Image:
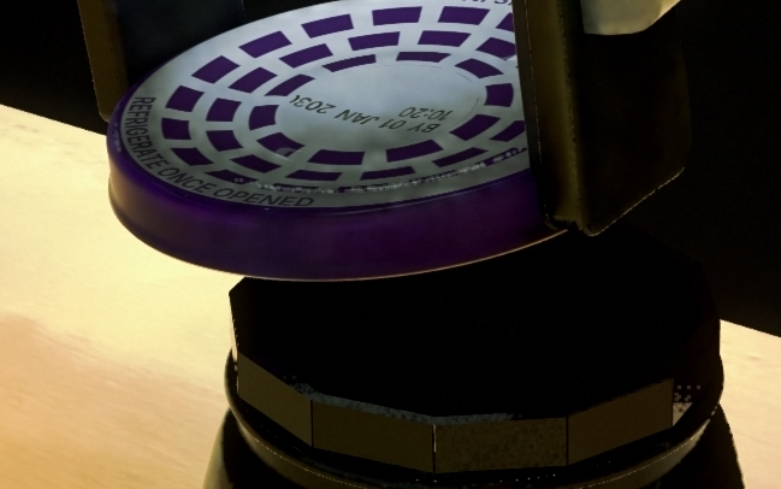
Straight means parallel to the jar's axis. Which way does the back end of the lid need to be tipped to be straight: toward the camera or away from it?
The back end needs to be tipped toward the camera.
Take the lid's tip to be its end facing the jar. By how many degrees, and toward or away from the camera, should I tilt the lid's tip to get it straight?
2 degrees, away from the camera.
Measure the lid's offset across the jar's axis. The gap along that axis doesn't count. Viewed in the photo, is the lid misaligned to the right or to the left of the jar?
Left
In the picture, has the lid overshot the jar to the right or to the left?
It has overshot to the left.
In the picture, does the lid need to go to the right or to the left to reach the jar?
It needs to go to the right.
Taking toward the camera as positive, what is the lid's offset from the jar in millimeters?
0.9 mm
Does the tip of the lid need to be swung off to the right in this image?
No.
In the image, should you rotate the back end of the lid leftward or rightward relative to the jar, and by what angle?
Rightward, 6°
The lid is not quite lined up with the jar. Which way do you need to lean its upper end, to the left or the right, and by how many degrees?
To the right, 6°
